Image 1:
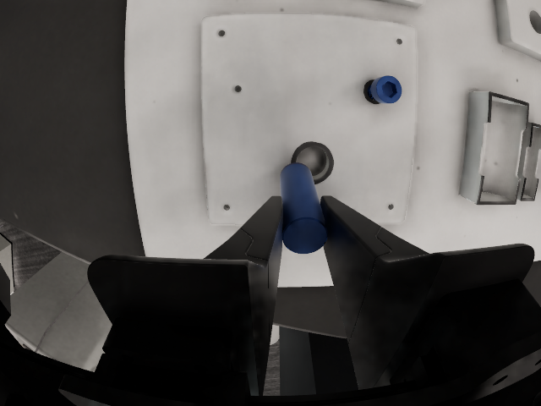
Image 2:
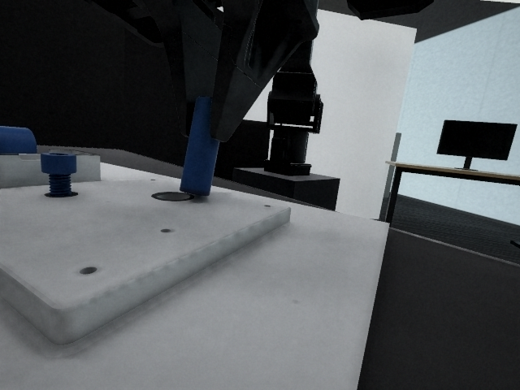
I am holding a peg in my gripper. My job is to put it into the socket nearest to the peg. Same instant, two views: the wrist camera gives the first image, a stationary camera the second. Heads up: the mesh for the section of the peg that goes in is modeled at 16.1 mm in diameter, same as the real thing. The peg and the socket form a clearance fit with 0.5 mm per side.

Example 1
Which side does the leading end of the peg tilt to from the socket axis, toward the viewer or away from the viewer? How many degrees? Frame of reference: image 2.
toward, 8°
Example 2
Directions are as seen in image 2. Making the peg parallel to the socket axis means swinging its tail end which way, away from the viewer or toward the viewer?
toward
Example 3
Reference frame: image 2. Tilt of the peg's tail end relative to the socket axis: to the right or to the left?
right
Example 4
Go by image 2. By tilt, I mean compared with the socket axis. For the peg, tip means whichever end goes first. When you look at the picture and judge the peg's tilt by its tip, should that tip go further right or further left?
The tip should go further right.
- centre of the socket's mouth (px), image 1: (312, 163)
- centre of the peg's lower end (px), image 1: (295, 177)
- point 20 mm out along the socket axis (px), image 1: (318, 172)
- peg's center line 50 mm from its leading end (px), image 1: (305, 236)
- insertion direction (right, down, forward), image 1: [0.01, -0.32, 0.95]
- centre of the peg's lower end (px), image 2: (194, 193)
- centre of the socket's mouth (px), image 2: (173, 196)
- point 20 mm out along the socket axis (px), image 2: (174, 158)
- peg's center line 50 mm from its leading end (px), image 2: (211, 101)
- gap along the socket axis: 2.2 mm
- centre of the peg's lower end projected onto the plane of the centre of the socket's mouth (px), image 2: (194, 197)
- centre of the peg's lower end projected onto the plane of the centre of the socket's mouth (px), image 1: (295, 176)
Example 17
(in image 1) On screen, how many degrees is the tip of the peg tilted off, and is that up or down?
11°, up
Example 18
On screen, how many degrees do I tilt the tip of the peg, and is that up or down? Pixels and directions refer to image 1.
11°, down
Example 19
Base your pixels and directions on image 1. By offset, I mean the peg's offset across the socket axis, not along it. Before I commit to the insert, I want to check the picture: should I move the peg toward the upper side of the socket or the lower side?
Move it toward the upper side in the picture.
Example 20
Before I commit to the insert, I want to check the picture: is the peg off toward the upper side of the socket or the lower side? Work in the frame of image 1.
It's off toward the lower side in the picture.
